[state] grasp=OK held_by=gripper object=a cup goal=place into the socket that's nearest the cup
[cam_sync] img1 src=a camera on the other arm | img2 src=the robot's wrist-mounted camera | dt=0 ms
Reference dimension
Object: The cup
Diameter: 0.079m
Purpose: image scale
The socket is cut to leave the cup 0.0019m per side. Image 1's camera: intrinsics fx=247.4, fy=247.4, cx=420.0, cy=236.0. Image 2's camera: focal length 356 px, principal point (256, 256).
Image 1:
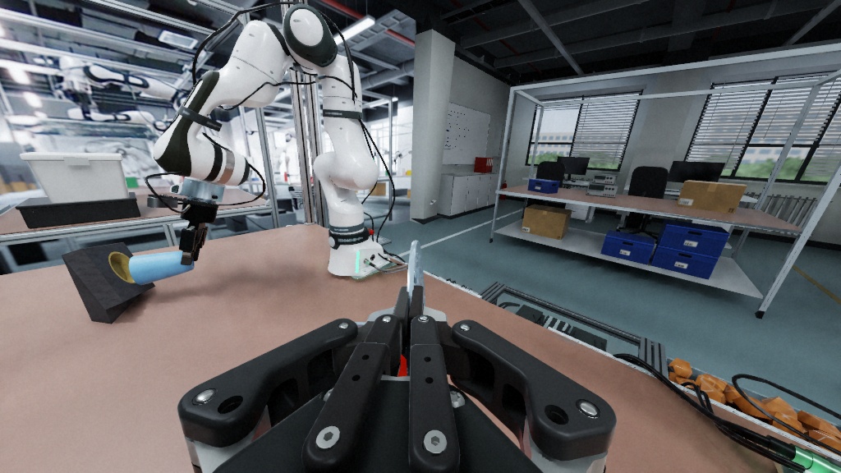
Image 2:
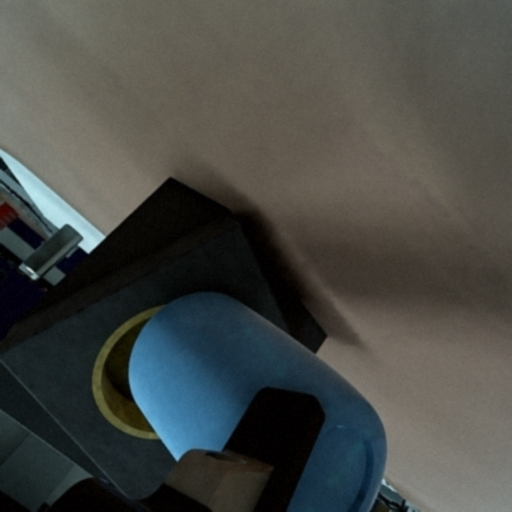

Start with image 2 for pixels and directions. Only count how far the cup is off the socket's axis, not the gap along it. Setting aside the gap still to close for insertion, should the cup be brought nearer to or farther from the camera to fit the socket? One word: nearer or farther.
farther
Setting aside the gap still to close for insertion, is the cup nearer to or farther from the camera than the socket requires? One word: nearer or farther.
nearer
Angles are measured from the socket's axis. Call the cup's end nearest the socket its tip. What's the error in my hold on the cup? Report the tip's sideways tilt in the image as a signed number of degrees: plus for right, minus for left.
-12°
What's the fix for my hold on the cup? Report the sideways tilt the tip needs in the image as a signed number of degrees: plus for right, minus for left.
12°
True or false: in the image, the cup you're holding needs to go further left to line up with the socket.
True
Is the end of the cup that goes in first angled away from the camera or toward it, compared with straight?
away
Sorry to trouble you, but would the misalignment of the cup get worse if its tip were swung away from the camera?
Yes
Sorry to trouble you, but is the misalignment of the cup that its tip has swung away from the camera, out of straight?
Yes
